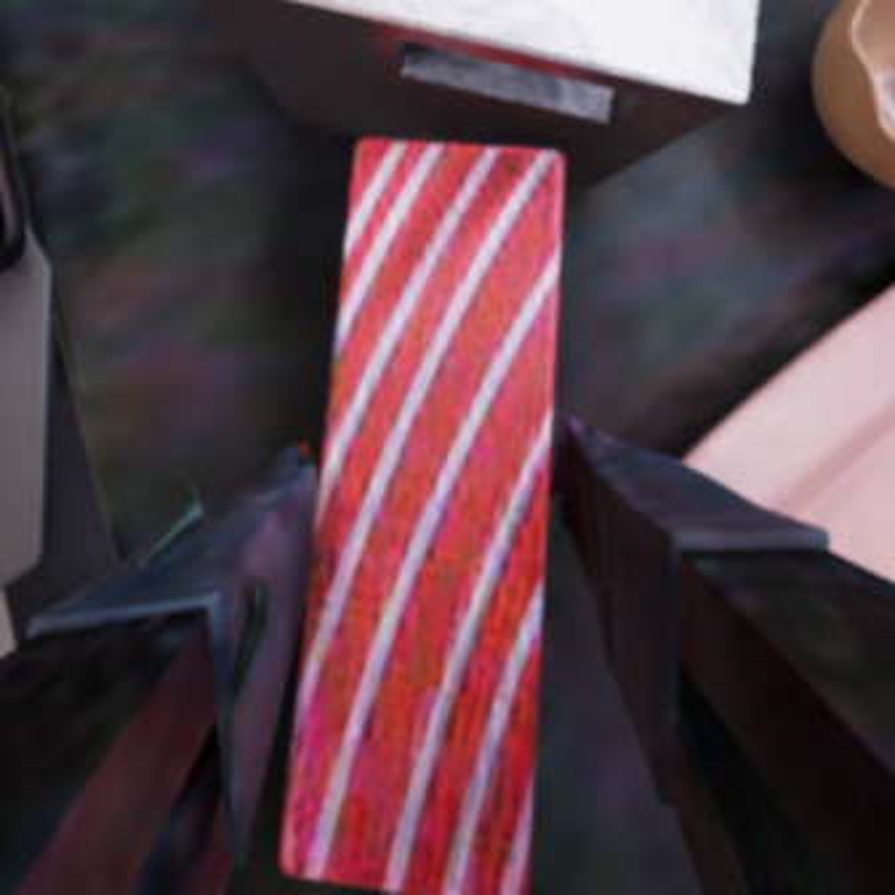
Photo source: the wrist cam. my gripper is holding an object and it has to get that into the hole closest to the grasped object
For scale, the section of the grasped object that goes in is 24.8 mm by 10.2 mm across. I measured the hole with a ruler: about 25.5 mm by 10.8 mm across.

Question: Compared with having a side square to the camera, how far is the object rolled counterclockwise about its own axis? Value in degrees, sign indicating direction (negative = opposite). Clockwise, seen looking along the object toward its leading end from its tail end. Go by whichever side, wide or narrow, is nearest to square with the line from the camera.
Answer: 5
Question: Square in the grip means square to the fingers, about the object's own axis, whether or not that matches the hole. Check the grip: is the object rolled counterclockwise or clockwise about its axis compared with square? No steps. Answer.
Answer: Counterclockwise
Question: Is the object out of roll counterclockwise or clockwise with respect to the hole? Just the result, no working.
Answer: Counterclockwise
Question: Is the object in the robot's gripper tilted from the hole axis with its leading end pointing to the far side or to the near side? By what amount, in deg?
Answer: 5° to the near side
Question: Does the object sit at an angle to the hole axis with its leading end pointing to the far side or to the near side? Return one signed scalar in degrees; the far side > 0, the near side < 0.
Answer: -5
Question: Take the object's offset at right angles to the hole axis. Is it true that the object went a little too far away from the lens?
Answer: Yes
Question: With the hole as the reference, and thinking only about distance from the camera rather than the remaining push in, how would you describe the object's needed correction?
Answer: Closer to the camera
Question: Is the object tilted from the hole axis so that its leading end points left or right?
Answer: Left
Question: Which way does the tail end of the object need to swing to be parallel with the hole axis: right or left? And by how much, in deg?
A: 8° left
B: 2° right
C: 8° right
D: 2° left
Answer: A
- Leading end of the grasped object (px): (462, 148)
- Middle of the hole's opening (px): (512, 84)
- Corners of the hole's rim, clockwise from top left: (394, 38), (645, 96), (613, 123), (398, 74)
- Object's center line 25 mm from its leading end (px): (445, 357)
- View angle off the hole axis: 71°
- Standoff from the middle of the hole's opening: 5.2 mm
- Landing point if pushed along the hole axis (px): (470, 109)
